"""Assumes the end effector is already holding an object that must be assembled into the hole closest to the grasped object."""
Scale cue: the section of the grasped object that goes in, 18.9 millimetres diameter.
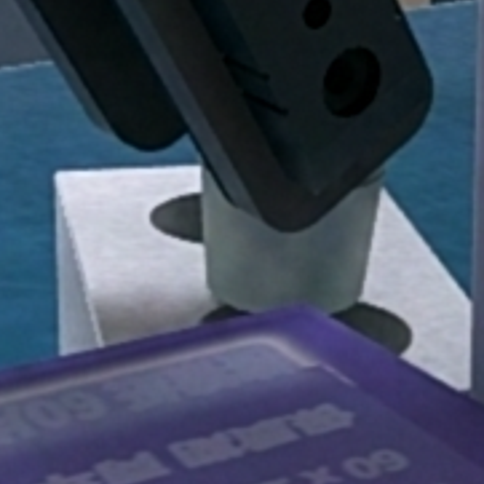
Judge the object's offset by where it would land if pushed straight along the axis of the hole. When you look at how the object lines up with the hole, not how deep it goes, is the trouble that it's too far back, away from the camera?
Yes

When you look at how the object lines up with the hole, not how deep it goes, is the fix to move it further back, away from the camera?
No

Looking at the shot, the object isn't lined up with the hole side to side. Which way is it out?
Left

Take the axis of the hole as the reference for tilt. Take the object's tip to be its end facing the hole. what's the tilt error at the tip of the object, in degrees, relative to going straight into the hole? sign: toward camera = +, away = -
-2°

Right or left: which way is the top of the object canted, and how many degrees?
Right, 3 degrees

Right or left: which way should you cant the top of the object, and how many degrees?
Left, 3 degrees

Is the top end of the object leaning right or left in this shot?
Right.
